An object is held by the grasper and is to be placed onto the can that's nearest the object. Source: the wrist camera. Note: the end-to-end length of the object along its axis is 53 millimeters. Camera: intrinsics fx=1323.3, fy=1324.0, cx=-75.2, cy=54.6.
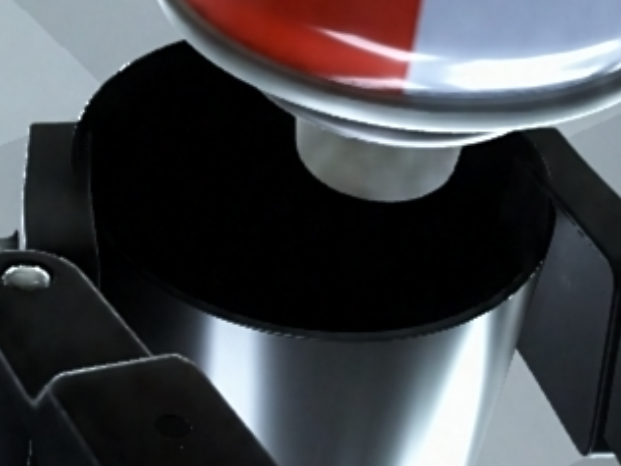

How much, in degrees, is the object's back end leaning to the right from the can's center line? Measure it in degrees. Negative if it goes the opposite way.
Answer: -1.0
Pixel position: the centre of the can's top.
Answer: [374, 154]
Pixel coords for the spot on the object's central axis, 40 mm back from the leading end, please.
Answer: [268, 391]
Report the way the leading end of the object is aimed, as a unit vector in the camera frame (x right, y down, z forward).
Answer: [-0.05, -0.80, -0.59]
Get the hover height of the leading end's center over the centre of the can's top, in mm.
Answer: 2.3 mm
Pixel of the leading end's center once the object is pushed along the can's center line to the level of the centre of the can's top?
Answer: [306, 144]
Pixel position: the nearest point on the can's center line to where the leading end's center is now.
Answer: [371, 170]
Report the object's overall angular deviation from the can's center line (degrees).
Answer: 1.1 deg
